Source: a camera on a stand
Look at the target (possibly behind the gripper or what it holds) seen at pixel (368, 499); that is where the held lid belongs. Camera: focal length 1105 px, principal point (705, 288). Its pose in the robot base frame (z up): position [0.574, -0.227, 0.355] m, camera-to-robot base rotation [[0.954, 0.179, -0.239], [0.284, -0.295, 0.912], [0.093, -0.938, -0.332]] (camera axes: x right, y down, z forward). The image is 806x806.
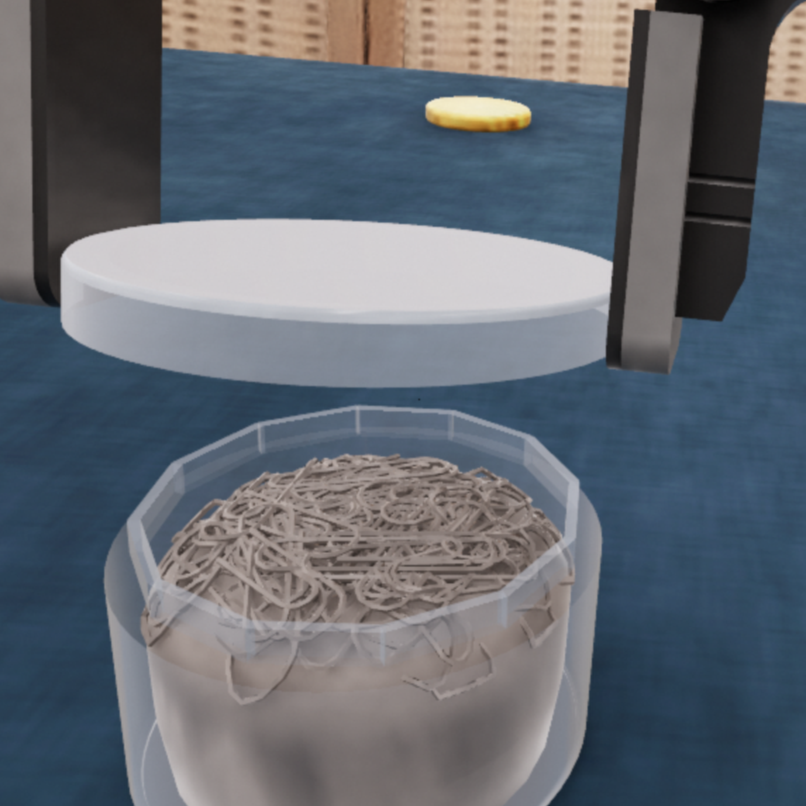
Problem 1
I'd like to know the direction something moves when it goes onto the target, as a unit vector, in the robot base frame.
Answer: [0.00, 0.00, -1.00]

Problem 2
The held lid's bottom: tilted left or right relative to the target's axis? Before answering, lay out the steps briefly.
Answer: Bottom at (363, 316)
10 mm back along its center line: (367, 230)
If it were straight, that would be at (362, 233)
The difference has a component of 4.5 px right
At about 9.3 px/mm, that's 4.5 / 9.3 = 0.5 mm
Its top leans asin(0.5 / 10) = 3° that way, so its bottom points left
Answer: Left

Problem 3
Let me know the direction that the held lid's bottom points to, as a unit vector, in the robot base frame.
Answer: [0.05, -0.16, -0.99]

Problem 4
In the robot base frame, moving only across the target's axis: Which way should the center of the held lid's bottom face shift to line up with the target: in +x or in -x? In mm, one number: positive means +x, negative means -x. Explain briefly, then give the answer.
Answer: Move right ≈ 0.3 mm, along [0.84, 0.54, 0.00]
Move away from the camera ≈ 2.6 mm, along [-0.54, 0.84, 0.00]
x: 0.3 × 0.84 + 2.6 × -0.54 = -1.2 mm
Answer: -1.2

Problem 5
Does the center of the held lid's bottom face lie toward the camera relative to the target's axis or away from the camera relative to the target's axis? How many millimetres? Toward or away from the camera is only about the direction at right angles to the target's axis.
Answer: Toward, 2.6 mm

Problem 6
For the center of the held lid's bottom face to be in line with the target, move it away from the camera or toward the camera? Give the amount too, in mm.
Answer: Away, 2.6 mm

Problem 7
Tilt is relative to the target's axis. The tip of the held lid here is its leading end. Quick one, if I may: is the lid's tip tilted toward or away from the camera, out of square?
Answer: Toward

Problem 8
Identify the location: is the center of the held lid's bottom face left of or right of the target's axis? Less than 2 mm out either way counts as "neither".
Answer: neither

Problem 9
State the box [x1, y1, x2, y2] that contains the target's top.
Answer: [130, 406, 580, 633]

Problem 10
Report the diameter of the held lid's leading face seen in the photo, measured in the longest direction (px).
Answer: 561 px

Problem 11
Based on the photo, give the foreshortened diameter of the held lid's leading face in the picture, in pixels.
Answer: 117 px

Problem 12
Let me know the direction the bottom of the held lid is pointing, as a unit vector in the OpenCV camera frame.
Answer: [-0.09, 0.98, 0.17]

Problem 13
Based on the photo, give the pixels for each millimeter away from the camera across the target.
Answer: 4.1

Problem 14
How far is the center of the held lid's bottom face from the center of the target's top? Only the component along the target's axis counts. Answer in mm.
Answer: 25.6 mm

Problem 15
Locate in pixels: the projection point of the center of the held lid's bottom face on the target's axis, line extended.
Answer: (366, 308)

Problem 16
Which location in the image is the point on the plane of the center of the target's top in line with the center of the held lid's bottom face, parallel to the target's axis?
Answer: (365, 510)
